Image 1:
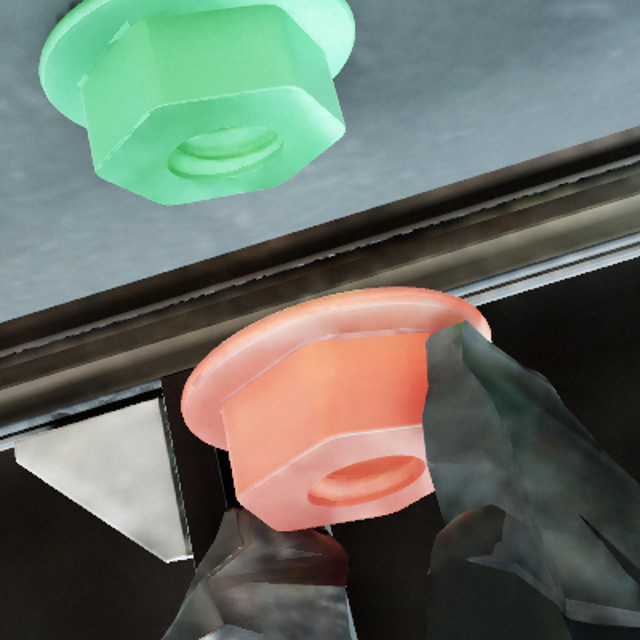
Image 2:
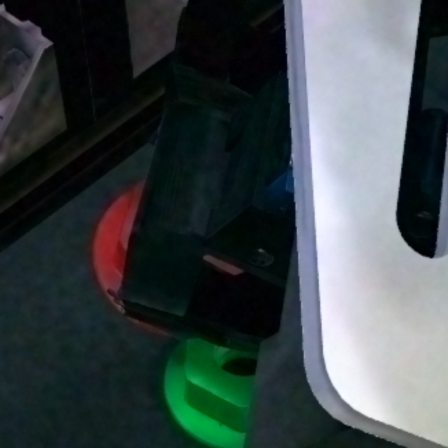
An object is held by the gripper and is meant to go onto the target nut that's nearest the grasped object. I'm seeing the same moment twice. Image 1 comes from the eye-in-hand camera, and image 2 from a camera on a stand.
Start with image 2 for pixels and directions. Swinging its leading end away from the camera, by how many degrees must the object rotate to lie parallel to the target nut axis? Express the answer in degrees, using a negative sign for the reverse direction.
-12

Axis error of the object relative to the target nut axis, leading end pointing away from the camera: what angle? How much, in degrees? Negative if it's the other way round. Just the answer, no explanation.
12

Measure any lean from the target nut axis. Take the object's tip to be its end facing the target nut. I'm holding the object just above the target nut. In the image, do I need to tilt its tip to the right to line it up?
Yes

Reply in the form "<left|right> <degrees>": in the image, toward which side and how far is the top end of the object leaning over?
right 9

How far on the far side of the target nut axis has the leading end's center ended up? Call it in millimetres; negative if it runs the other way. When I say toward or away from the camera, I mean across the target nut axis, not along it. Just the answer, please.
6

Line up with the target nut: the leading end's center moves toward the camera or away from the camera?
toward

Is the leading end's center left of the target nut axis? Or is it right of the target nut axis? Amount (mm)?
12 mm left
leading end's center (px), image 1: (338, 370)
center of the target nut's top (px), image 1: (226, 155)
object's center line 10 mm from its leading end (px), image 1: (360, 456)
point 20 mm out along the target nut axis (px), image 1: (267, 334)
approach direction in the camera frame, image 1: [-0.27, -0.90, 0.35]
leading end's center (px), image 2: (180, 258)
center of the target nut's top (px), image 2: (243, 350)
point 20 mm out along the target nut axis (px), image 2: (242, 290)
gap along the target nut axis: 23 mm
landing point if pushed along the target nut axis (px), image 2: (185, 327)
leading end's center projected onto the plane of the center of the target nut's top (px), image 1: (290, 183)

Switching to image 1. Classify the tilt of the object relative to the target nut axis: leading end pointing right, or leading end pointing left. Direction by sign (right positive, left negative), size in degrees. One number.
1
